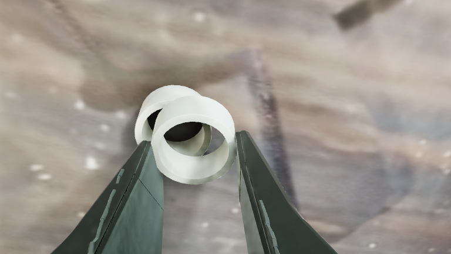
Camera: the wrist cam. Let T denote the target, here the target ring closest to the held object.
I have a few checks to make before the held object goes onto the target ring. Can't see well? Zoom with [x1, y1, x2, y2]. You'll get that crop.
[110, 50, 310, 250]
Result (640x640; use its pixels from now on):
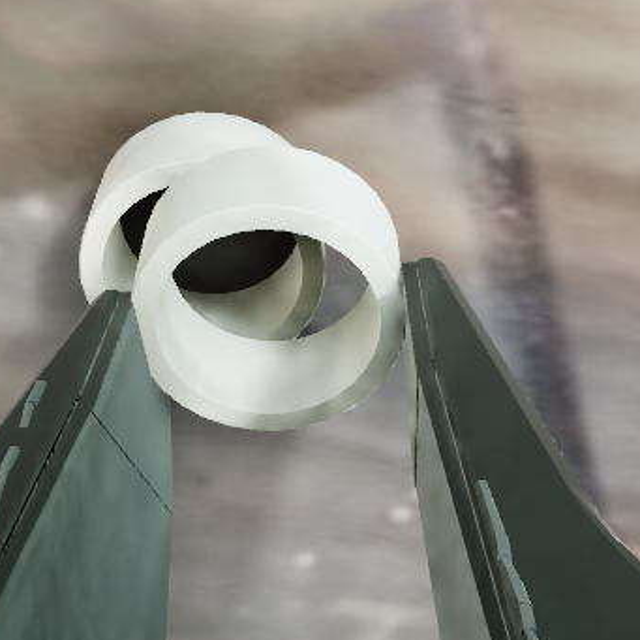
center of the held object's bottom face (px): (272, 257)
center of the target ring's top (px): (203, 272)
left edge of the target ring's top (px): (77, 261)
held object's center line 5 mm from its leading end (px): (270, 291)
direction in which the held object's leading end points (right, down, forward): [-0.04, -0.53, 0.85]
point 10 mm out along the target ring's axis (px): (193, 336)
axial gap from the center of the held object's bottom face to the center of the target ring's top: 0.26 cm
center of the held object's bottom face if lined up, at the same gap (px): (200, 287)
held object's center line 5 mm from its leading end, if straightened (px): (270, 288)
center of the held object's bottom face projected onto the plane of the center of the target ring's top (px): (272, 243)

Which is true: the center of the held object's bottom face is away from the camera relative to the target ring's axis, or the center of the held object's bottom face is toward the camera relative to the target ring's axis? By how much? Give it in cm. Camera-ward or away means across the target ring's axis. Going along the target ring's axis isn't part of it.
toward, 0.35 cm

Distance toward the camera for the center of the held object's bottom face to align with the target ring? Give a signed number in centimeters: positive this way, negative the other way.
-0.35

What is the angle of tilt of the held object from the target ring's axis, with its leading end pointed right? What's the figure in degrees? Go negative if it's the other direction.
0.2
